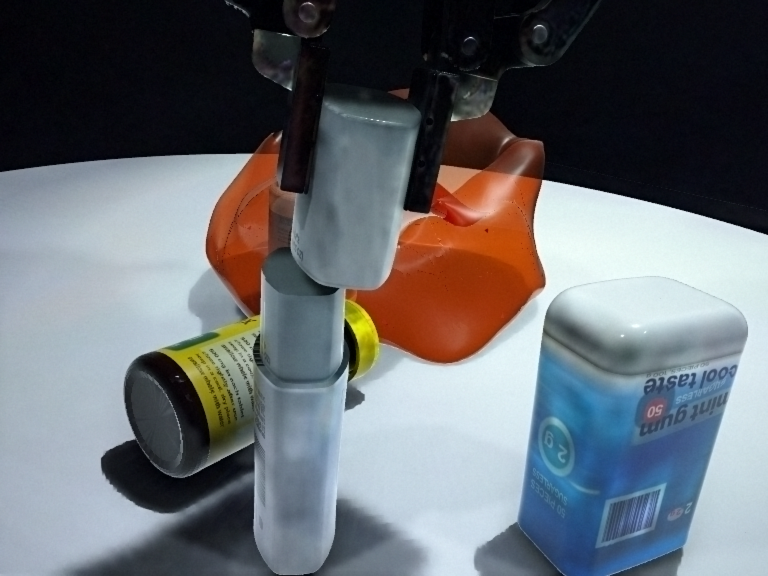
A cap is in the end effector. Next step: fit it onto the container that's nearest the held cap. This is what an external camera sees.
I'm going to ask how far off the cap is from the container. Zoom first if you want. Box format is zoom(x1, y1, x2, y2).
zoom(110, 40, 480, 410)
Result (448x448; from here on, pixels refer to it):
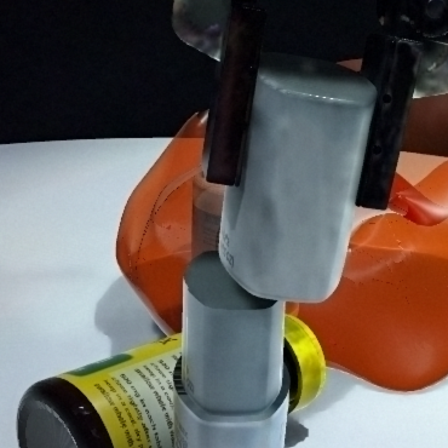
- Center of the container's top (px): (235, 276)
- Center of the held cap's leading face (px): (280, 258)
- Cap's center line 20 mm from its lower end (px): (293, 182)
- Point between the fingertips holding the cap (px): (292, 188)
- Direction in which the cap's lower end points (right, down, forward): [-0.18, 0.88, 0.44]
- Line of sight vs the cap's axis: 66 degrees
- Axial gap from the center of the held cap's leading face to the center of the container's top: 0.54 cm
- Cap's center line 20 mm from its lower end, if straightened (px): (285, 179)
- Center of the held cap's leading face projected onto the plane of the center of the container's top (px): (278, 278)
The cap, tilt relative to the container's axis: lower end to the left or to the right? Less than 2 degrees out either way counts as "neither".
Left
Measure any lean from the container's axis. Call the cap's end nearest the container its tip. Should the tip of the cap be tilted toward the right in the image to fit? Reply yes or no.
yes
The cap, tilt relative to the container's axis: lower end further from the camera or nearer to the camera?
Further
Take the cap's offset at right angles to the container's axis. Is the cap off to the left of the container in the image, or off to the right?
It's off to the right.
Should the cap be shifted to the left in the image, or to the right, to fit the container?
It should be shifted to the left.
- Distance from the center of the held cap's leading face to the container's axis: 1.08 cm
